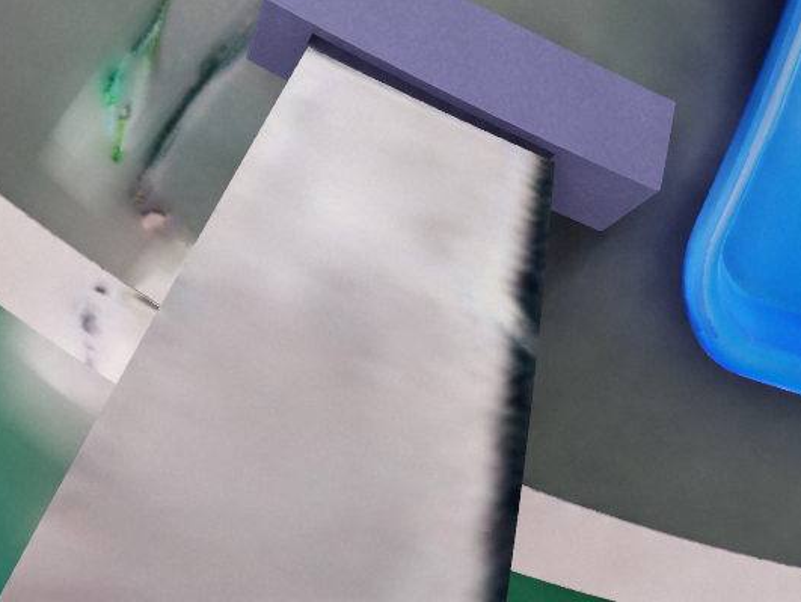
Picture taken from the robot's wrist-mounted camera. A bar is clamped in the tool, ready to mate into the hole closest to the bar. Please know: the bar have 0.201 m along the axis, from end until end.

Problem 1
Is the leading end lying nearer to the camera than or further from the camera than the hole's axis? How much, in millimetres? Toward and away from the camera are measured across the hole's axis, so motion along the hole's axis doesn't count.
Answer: 0.1 mm further

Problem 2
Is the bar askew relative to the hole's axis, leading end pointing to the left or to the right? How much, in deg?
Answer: 4° left

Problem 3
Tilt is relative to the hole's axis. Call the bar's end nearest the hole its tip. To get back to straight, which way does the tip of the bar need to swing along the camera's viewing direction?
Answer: Toward the camera
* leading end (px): [429, 113]
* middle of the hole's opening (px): [431, 100]
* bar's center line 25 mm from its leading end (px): [412, 169]
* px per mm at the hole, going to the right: 3.5
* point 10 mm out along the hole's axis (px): [419, 127]
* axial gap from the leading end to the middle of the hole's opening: 4.1 mm
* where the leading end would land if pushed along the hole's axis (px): [434, 102]
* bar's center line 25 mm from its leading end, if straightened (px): [399, 184]
